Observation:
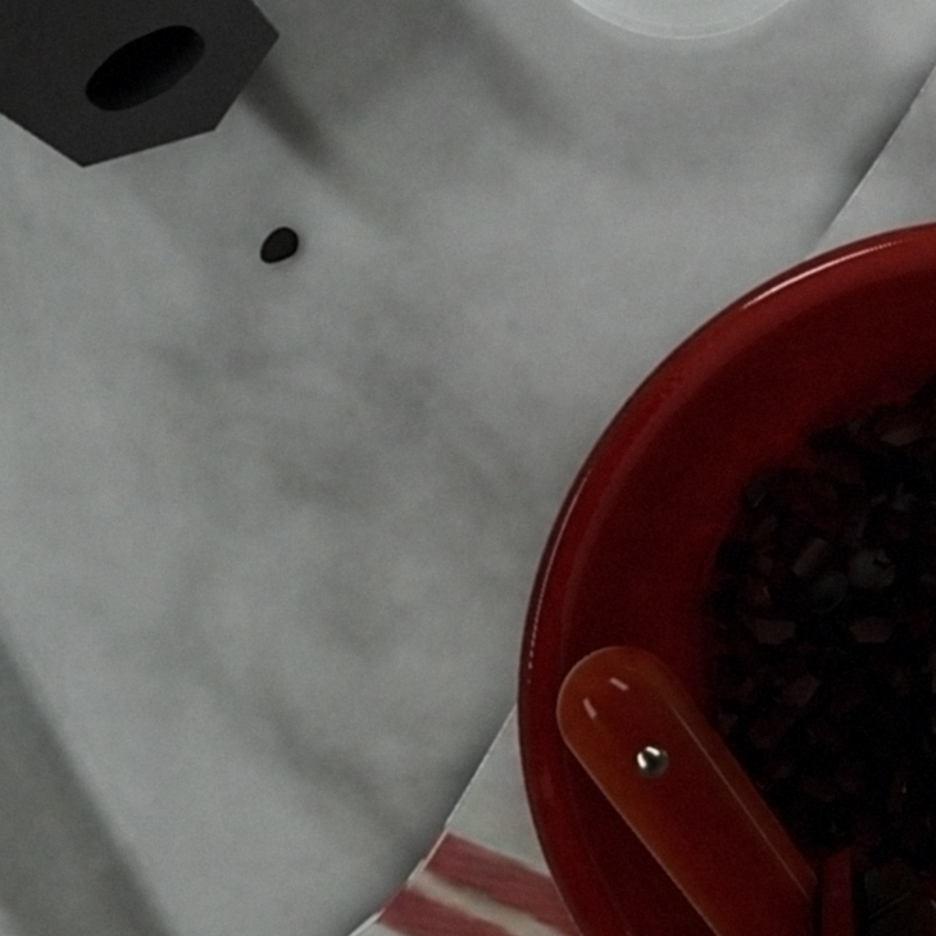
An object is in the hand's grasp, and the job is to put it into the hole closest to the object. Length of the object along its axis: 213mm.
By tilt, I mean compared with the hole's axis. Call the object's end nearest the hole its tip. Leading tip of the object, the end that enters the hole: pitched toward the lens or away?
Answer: Toward the lens

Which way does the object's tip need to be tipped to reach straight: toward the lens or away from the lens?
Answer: Away from the lens, by 9°.
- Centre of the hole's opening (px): [146, 68]
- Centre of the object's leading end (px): [583, 659]
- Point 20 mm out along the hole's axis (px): [224, 173]
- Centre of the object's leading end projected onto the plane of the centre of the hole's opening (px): [143, 70]
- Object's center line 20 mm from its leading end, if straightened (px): [668, 772]
